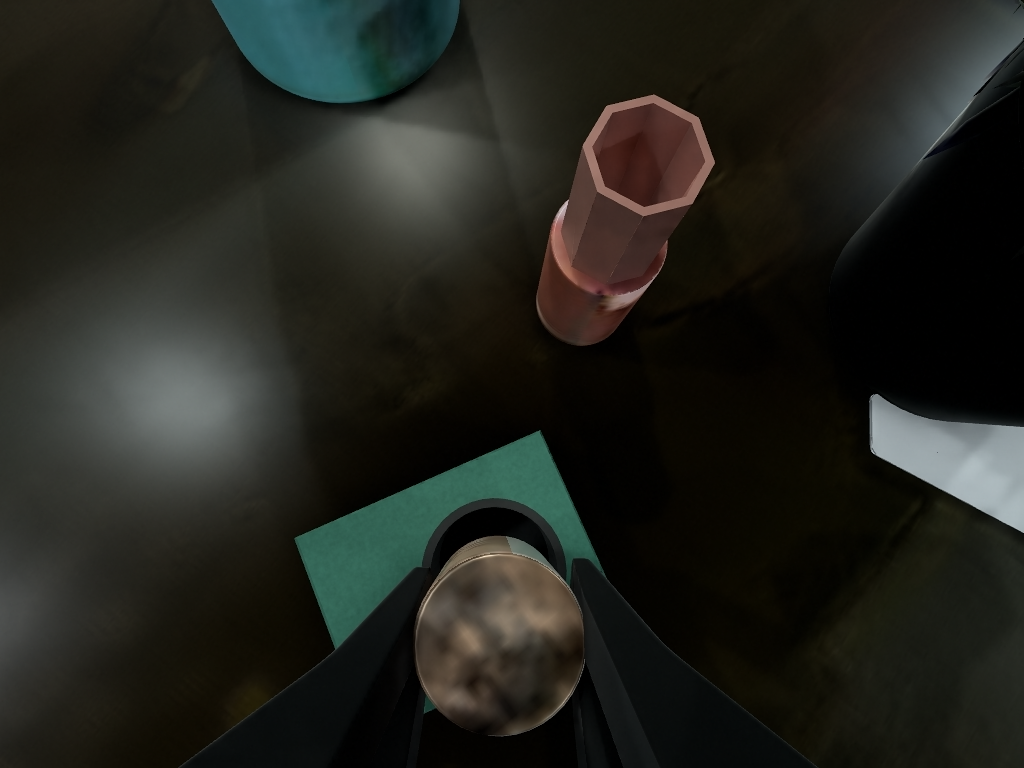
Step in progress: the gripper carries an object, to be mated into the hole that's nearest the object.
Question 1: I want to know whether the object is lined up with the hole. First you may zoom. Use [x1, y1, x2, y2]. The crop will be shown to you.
[340, 420, 630, 710]
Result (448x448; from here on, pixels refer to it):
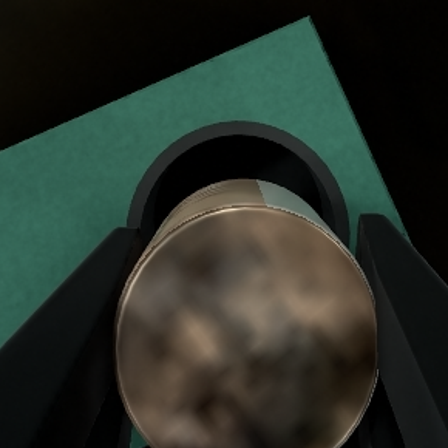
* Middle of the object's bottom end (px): (243, 278)
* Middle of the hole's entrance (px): (238, 234)
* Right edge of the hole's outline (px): (336, 234)
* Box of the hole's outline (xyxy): [139, 135, 335, 338]
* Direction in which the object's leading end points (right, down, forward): [-0.04, 0.18, 0.98]
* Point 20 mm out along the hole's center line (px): (238, 258)

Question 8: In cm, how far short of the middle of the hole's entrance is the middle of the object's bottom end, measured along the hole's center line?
Hard to tell from nearly end-on: roughly 0.00 to 1.40 cm. A side view would settle it.
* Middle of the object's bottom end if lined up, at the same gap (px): (238, 237)
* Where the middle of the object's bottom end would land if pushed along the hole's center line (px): (242, 275)

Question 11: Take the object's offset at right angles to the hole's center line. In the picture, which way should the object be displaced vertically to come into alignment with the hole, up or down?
Up

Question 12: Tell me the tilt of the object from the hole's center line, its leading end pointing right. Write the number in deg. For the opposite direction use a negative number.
0

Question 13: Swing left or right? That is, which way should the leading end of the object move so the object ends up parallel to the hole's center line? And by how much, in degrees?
0°
